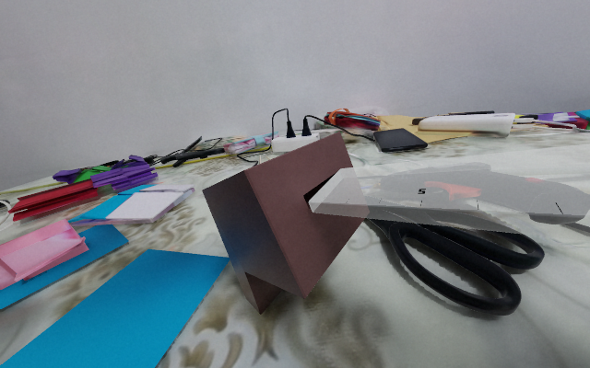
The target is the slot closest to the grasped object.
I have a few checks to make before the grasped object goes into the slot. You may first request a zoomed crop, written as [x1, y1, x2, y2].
[250, 0, 580, 330]
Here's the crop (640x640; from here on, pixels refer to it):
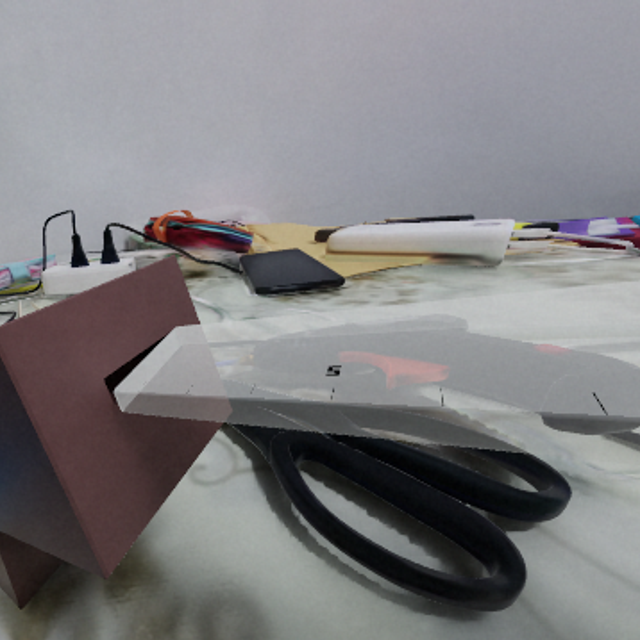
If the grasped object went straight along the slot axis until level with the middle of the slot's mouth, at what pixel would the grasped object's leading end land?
(144, 365)
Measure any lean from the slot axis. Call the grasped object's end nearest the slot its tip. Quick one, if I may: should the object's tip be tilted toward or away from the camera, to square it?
Away
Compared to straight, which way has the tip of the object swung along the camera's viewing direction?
Toward the camera
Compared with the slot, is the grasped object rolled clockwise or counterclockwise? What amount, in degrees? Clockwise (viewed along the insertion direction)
Counterclockwise, 7°
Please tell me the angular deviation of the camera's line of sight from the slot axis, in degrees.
52°
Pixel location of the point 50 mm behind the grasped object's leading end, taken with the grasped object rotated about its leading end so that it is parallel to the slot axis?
(473, 308)
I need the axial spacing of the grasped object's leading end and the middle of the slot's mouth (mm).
1.7 mm
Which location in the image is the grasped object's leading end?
(150, 364)
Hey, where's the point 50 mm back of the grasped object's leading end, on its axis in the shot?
(478, 359)
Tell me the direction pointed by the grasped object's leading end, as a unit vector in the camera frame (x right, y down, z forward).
[-0.72, 0.03, 0.69]
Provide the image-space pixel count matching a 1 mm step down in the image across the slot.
4.2
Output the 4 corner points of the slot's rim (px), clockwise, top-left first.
(103, 378), (175, 328), (183, 349), (114, 405)
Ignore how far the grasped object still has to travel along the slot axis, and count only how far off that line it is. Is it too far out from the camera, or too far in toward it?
Too far in toward the camera, 1.7 mm.
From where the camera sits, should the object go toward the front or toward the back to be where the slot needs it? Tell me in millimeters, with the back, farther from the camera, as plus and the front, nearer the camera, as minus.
+1.7 mm
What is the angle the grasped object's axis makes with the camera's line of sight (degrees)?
57°
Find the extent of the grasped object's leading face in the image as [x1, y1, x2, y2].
[110, 326, 180, 413]
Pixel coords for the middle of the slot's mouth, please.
(148, 362)
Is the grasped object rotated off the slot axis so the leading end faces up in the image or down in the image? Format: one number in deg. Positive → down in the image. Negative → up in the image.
-8
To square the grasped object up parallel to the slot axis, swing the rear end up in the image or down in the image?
Up
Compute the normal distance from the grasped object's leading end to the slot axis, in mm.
1.9 mm
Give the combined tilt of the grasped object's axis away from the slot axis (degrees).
9°
